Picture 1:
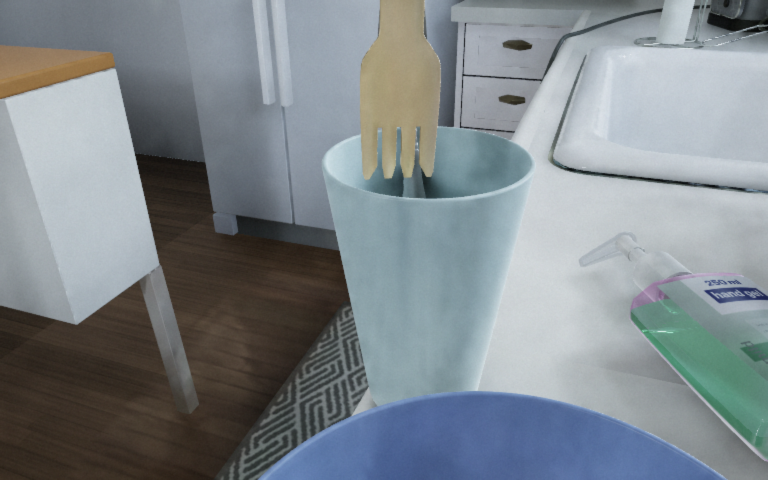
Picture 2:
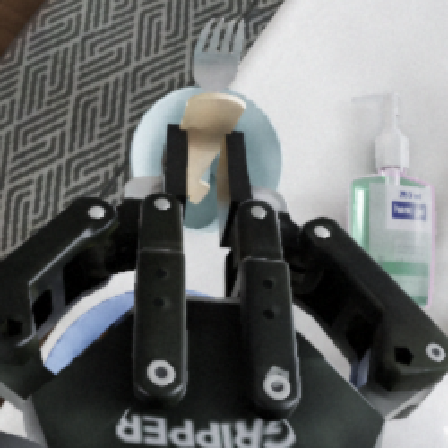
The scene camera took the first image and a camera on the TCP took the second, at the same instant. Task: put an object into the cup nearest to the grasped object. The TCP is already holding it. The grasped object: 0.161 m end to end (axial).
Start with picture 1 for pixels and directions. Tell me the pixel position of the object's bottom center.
(397, 177)

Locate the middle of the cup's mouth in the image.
(427, 157)

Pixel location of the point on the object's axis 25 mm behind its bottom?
(399, 111)

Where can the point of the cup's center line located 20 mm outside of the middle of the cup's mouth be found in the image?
(428, 110)

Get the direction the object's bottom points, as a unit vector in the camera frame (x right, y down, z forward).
[-0.02, 0.89, 0.45]

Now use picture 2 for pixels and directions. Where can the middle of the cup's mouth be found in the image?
(208, 157)

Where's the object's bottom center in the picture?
(174, 200)

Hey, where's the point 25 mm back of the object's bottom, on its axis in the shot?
(178, 191)

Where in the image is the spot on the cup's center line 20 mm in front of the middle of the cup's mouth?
(212, 147)

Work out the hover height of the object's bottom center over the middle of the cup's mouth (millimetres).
2.9

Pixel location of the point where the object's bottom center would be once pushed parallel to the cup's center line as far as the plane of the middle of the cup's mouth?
(174, 201)

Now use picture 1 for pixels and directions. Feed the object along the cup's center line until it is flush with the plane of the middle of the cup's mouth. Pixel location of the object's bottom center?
(397, 184)

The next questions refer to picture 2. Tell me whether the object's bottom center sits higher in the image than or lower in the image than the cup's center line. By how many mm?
25.8 mm lower

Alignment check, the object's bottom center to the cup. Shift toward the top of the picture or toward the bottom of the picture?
Up

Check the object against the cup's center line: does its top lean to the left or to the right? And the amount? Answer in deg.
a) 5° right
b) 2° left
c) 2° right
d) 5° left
c

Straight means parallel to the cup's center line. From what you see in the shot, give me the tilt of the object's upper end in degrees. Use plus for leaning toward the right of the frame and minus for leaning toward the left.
2°
